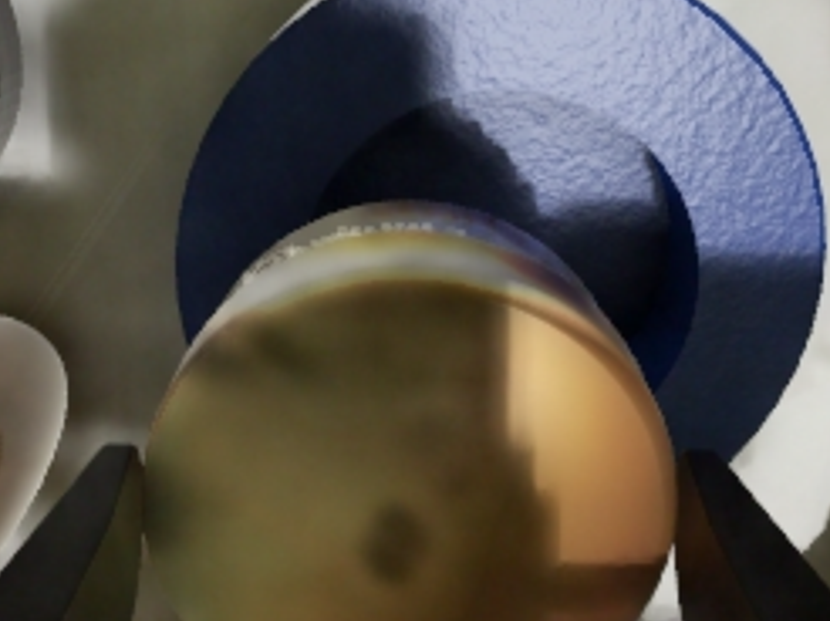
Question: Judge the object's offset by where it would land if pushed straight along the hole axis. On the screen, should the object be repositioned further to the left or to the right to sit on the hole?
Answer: It should be repositioned further to the right.
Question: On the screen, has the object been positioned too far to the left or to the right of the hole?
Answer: It has been positioned too far to the left.
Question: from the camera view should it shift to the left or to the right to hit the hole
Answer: to the right
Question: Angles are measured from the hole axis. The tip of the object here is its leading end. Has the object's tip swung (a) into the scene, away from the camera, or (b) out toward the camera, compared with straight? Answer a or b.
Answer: a
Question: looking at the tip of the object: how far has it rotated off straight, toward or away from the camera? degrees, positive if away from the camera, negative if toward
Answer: +1.8°
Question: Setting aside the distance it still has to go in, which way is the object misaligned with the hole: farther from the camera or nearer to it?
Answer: Farther
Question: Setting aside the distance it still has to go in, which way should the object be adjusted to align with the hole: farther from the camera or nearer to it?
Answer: Nearer
